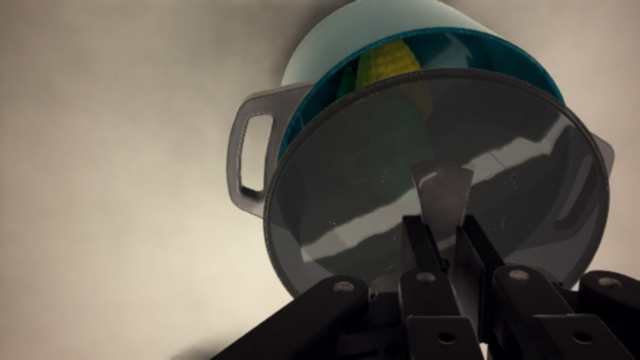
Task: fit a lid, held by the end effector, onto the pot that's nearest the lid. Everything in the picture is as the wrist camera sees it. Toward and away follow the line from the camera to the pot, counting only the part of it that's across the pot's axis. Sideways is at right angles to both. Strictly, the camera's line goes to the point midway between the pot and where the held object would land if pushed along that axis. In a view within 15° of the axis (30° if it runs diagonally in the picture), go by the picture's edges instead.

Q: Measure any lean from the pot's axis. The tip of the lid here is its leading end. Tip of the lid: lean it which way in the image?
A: Left
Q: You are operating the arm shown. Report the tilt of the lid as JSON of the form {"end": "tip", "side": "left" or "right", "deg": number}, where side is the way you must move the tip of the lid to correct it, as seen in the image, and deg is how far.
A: {"end": "tip", "side": "left", "deg": 6}
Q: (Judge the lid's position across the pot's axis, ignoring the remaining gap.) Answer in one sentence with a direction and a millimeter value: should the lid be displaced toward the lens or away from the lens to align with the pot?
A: It should be displaced 1.0 mm toward the lens.
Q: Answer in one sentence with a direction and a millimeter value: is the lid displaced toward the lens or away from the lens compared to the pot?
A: It is displaced 1.0 mm away from the lens.
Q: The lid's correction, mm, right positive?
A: 5.9 mm
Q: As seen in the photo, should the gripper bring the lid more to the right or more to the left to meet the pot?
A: It should bring it more to the right.
